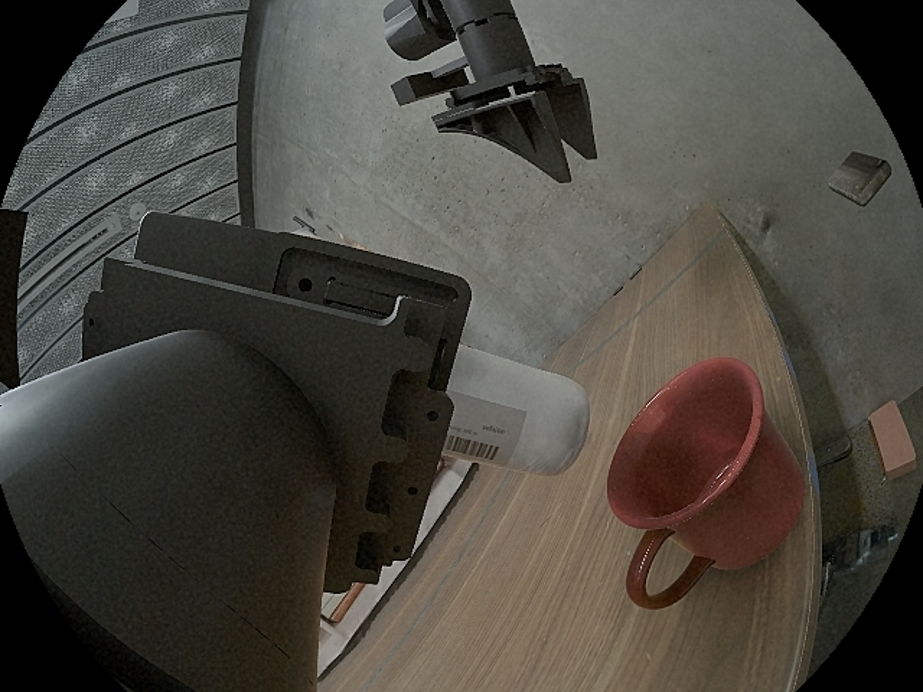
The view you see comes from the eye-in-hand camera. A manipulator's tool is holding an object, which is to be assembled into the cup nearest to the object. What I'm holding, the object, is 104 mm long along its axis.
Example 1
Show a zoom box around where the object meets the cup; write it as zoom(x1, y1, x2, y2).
zoom(370, 170, 870, 670)
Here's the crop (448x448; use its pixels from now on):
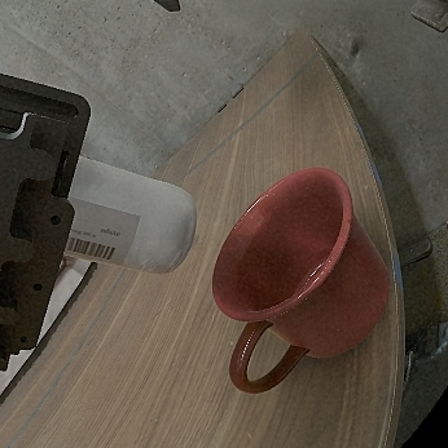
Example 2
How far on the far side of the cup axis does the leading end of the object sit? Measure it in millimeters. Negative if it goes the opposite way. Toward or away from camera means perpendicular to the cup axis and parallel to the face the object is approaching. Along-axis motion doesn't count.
+19
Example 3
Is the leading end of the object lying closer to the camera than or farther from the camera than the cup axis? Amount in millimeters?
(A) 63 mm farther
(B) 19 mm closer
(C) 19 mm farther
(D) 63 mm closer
C
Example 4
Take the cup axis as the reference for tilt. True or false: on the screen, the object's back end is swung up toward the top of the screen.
False
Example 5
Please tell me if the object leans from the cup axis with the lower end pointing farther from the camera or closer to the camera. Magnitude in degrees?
Farther, 5.4°
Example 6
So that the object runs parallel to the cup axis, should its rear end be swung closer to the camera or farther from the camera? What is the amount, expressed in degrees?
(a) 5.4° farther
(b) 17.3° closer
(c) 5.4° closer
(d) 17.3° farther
a
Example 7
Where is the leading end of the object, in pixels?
x=181, y=234
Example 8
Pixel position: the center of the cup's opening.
x=273, y=236
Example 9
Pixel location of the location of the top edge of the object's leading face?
x=194, y=198
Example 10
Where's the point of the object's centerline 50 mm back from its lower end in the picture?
x=93, y=211
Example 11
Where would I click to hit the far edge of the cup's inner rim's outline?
x=242, y=217
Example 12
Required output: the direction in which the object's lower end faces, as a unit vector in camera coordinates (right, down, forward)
[0.96, 0.28, 0.00]
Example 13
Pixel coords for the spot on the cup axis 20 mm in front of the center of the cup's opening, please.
x=250, y=215
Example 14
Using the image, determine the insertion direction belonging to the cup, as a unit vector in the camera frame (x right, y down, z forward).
[0.78, 0.62, -0.05]
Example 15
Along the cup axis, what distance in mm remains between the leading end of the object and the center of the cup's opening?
36 mm
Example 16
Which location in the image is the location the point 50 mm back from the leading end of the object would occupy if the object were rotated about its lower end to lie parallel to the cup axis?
x=110, y=177
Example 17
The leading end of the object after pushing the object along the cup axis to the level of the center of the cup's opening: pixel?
x=224, y=268
